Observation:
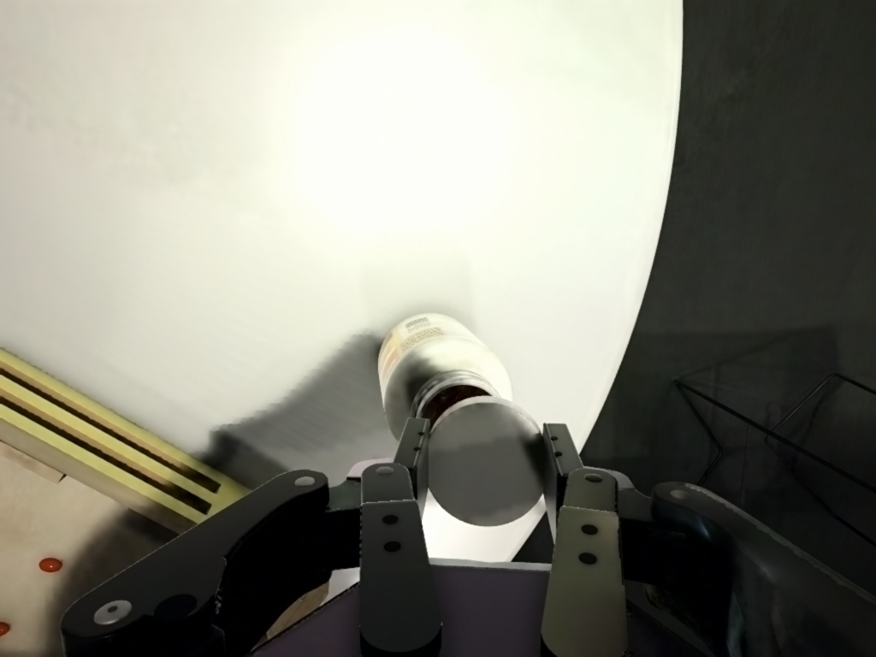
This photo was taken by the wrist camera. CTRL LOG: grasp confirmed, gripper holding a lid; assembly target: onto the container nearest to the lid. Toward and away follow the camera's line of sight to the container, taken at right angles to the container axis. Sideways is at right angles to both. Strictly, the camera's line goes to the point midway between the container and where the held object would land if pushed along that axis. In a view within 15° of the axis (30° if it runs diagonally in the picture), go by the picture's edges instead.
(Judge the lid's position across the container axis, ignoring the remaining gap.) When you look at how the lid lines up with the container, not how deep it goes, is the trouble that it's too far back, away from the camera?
Yes
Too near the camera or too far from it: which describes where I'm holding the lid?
Too far from it.
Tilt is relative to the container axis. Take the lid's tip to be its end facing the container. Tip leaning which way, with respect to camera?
Away from the camera.
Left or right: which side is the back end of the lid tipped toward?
Left
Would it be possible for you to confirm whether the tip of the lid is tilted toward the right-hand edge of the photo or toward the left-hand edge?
It is tilted toward the right-hand edge.
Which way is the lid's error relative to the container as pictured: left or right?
Right
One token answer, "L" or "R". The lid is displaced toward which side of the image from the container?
R
